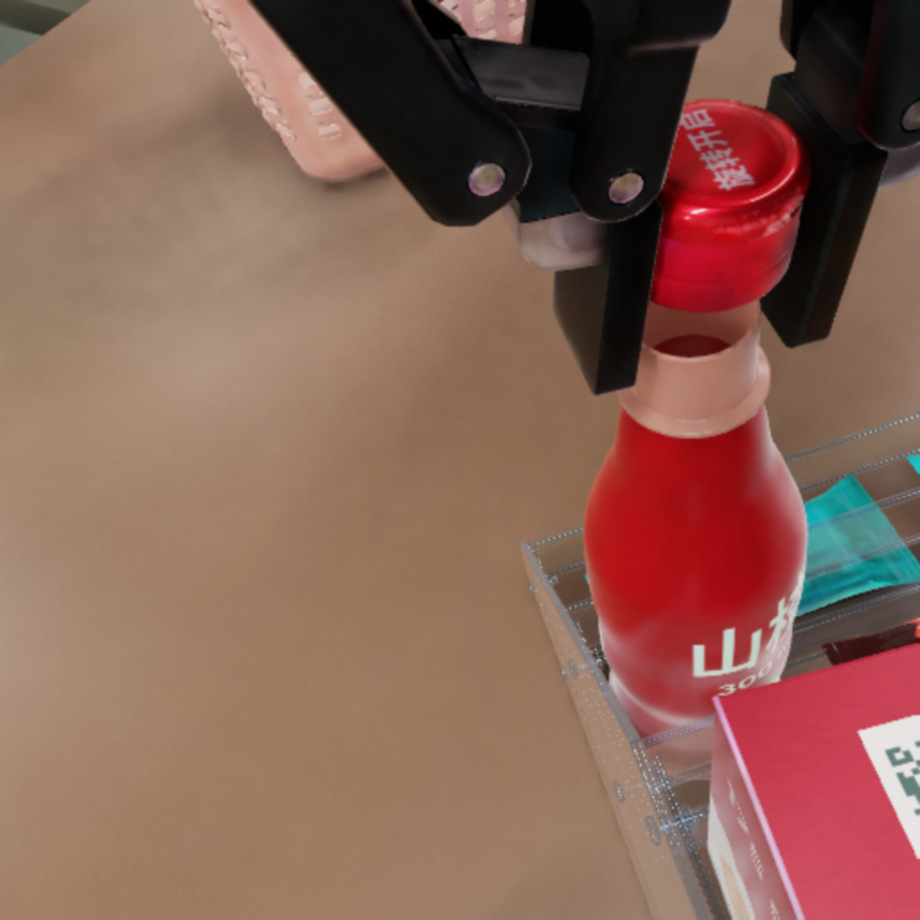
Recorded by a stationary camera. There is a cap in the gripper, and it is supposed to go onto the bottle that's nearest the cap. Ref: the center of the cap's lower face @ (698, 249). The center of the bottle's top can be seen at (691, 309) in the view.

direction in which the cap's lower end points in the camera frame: [0.08, 0.57, 0.82]
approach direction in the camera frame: [0.18, 0.58, 0.79]
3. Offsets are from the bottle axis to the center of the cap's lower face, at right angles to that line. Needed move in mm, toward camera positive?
-4.0 mm
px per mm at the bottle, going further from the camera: 4.1
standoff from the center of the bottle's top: 17.8 mm
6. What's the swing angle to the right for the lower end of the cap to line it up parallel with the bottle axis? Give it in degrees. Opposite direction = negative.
+6
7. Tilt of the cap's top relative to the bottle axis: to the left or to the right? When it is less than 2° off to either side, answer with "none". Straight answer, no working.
right
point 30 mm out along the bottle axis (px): (691, 170)
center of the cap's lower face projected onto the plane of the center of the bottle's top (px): (697, 326)
